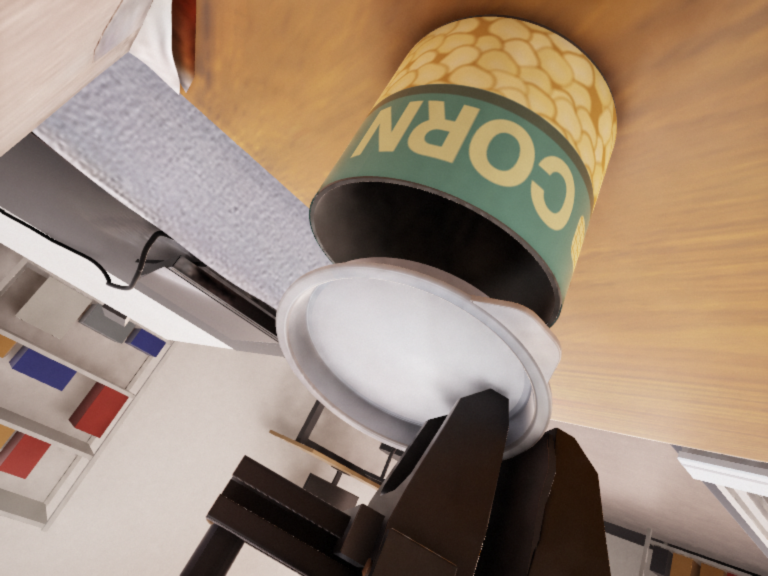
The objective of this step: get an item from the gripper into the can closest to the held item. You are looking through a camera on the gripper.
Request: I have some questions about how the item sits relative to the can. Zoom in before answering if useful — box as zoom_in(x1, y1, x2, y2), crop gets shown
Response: zoom_in(200, 160, 610, 570)
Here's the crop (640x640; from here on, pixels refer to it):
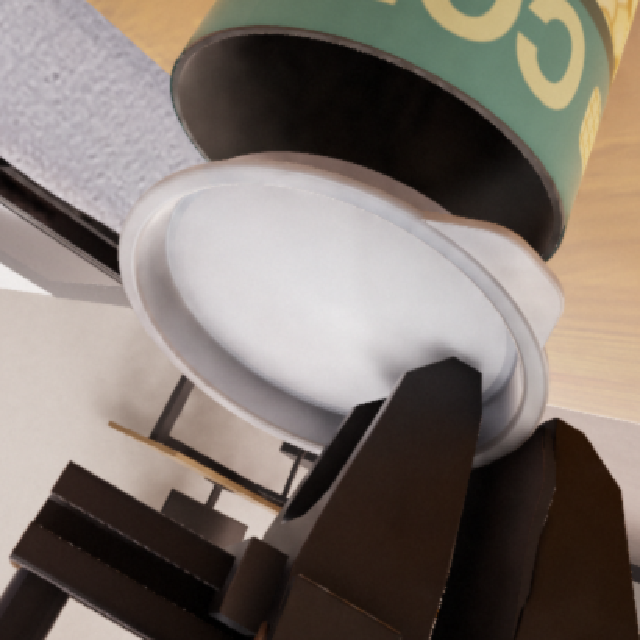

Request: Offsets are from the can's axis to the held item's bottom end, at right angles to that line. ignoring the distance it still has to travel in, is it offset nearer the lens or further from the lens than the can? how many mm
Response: further from the lens, 8.0 mm

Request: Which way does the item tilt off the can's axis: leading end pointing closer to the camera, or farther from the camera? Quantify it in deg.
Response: farther, 19 degrees
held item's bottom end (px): [331, 302]
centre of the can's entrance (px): [351, 176]
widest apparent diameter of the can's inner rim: 408 px
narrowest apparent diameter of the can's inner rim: 191 px
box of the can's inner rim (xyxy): [178, 34, 553, 279]
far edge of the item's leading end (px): [288, 386]
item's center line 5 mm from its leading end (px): [320, 326]
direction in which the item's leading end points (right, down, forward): [0.38, -0.63, 0.67]
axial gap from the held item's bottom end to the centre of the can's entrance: 17.6 mm
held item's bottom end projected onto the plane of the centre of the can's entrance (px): [373, 210]
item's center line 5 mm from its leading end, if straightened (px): [318, 330]
